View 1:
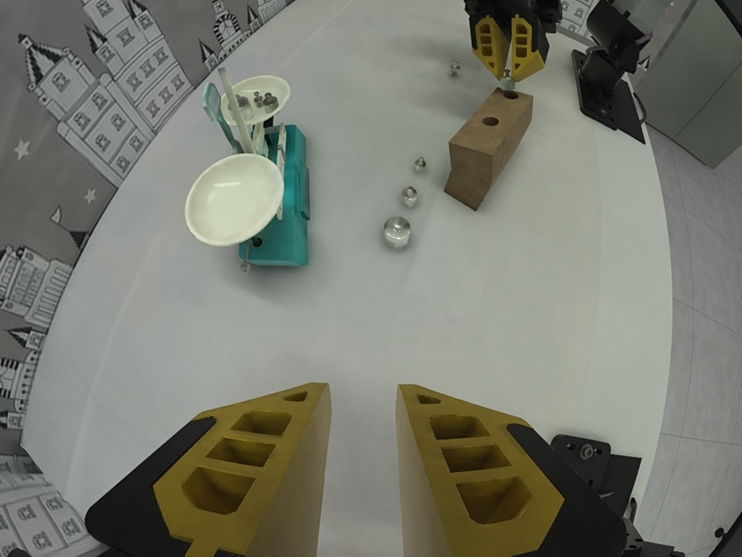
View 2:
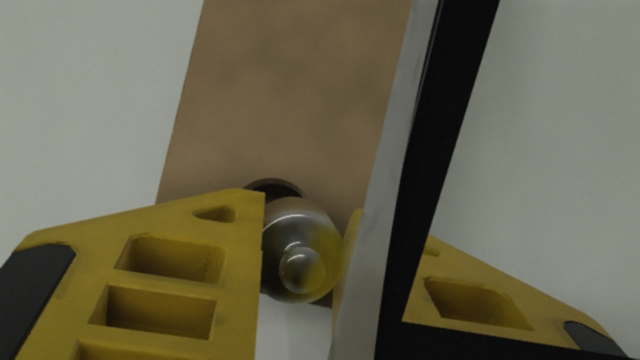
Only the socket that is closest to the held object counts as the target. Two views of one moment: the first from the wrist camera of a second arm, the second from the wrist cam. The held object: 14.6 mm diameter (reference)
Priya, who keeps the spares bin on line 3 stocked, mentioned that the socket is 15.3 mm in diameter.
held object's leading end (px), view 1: (508, 89)
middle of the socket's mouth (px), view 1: (511, 95)
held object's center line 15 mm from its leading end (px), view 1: (507, 75)
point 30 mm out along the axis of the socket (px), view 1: (511, 69)
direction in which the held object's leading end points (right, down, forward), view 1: [0.21, 0.69, 0.69]
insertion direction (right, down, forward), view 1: [0.25, 0.50, 0.83]
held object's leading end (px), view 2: (290, 239)
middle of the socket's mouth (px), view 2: (271, 222)
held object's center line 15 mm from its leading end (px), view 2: (298, 262)
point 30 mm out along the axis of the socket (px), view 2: (266, 215)
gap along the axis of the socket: 5.7 mm
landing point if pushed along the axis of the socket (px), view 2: (290, 239)
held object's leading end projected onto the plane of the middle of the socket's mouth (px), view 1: (508, 93)
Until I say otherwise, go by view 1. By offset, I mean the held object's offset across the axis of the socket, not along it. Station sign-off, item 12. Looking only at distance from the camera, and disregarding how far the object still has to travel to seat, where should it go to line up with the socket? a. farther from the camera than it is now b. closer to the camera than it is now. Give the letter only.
b
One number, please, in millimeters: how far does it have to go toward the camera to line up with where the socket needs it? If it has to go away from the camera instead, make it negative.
+3.3 mm
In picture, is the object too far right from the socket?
No
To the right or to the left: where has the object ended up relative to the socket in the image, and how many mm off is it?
To the left, 3.0 mm
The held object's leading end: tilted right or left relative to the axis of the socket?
right
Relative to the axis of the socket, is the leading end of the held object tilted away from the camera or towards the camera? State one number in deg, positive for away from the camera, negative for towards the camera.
-14
